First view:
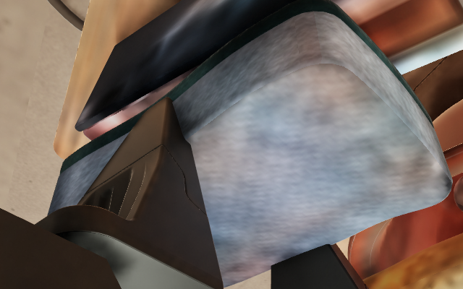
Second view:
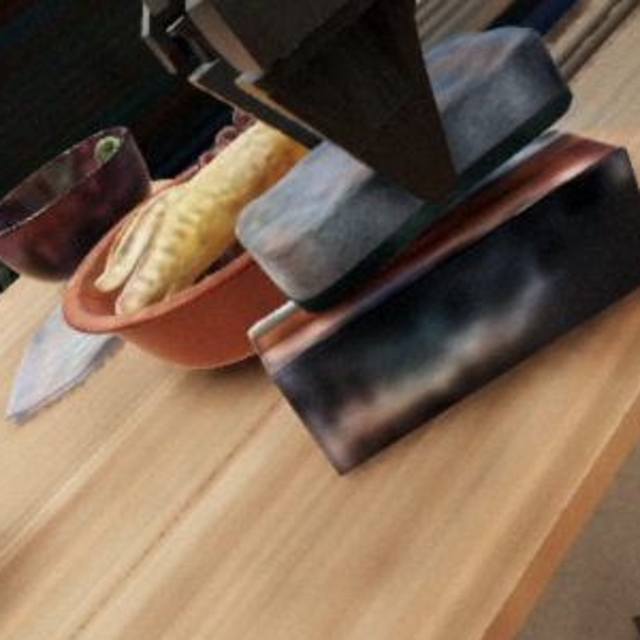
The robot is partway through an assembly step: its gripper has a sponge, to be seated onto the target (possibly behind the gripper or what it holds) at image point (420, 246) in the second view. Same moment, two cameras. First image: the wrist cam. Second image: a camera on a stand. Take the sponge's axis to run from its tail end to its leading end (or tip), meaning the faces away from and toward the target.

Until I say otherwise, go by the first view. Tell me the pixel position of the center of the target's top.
(243, 92)
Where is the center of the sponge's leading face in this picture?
(237, 145)
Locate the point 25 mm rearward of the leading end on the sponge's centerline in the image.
(237, 209)
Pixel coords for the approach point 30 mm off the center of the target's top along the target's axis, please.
(228, 161)
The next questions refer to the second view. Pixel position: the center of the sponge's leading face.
(407, 196)
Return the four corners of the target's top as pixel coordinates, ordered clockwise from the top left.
(244, 330), (555, 125), (628, 146), (271, 379)
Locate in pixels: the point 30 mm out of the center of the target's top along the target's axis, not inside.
(384, 176)
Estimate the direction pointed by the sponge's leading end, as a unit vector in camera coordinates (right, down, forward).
[0.63, 0.69, 0.37]
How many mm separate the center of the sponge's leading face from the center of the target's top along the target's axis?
15.5 mm
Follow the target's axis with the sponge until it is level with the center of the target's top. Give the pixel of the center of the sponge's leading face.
(424, 231)
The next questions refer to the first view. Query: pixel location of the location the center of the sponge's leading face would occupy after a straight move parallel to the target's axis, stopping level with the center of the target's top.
(243, 112)
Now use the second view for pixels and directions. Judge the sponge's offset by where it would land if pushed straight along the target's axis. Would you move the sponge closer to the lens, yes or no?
Yes
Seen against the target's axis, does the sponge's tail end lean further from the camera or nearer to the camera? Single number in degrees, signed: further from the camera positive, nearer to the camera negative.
+3.6
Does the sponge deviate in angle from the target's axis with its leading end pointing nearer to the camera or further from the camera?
nearer
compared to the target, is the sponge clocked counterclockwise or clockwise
counterclockwise
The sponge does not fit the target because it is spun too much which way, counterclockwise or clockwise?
counterclockwise
